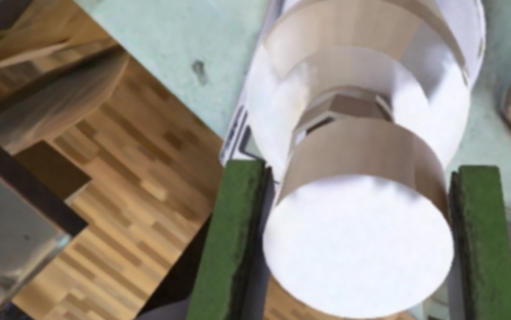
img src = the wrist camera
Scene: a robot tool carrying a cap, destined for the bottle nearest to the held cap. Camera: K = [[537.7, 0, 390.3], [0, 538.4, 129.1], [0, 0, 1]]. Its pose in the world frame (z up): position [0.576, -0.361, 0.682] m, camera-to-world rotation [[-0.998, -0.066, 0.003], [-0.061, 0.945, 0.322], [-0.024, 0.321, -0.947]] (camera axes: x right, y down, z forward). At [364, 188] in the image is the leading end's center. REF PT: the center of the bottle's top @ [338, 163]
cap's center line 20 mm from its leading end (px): [357, 258]
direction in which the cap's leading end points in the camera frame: [0.02, -0.51, 0.86]
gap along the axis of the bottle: 0.026 m
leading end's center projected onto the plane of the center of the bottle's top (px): [371, 144]
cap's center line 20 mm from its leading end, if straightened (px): [356, 238]

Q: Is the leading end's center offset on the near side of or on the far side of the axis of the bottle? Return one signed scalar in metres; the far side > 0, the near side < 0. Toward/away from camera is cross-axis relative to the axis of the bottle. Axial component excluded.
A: -0.007

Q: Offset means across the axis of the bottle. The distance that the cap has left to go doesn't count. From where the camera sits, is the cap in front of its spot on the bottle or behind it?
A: in front

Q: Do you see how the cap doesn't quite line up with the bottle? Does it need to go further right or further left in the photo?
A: It needs to go further left.

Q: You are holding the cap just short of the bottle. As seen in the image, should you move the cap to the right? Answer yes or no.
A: No

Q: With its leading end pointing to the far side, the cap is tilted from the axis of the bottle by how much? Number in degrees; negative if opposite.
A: -11.4

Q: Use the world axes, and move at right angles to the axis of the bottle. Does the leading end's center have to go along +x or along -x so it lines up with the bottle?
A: +x

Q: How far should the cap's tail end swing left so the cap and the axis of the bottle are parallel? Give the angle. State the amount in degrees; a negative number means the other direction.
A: 3.2

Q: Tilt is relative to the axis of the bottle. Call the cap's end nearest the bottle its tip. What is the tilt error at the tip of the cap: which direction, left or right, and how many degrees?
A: Left, 3.2°

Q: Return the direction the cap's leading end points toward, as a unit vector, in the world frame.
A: [0.02, -0.20, -0.98]

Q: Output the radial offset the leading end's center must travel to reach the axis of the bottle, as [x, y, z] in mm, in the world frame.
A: [8.1, 5.7, 0.0]
